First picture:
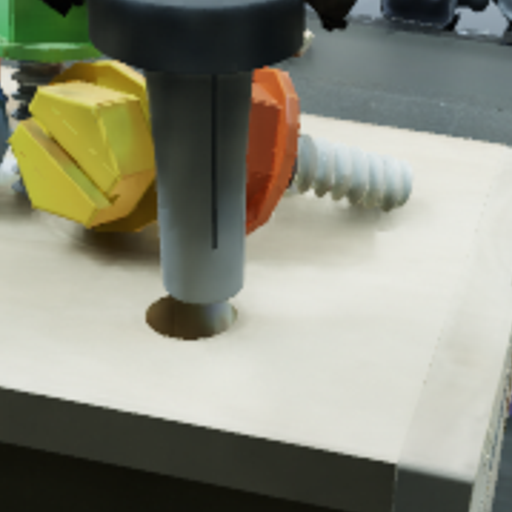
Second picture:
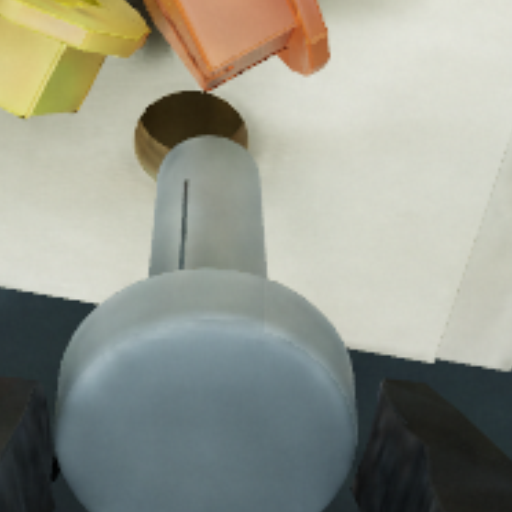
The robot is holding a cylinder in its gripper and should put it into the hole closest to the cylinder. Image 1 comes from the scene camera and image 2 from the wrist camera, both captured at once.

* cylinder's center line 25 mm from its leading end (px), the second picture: (207, 284)
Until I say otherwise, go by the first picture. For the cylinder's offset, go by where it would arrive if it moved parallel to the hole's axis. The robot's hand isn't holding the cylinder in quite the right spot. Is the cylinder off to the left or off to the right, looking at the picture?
It's off to the right.
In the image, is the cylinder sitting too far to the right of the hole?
Yes
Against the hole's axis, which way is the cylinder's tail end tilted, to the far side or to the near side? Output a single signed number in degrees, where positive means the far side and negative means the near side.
-1
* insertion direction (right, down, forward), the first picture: [-0.08, 0.85, 0.52]
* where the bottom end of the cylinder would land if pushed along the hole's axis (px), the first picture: (204, 320)
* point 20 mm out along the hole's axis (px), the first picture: (189, 215)
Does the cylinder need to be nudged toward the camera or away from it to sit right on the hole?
Away from it
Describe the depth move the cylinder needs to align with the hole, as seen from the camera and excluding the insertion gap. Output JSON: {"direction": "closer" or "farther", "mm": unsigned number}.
{"direction": "farther", "mm": 2}
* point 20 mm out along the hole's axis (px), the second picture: (189, 215)
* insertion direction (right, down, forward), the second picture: [-0.03, -0.44, 0.90]
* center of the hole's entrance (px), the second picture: (191, 142)
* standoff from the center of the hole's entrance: 8 mm
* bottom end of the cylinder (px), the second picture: (209, 179)
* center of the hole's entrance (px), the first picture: (191, 314)
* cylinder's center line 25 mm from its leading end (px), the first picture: (201, 153)
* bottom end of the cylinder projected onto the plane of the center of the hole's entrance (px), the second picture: (209, 152)
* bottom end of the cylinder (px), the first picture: (203, 283)
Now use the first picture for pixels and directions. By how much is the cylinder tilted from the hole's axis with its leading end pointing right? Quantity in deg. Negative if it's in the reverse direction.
1
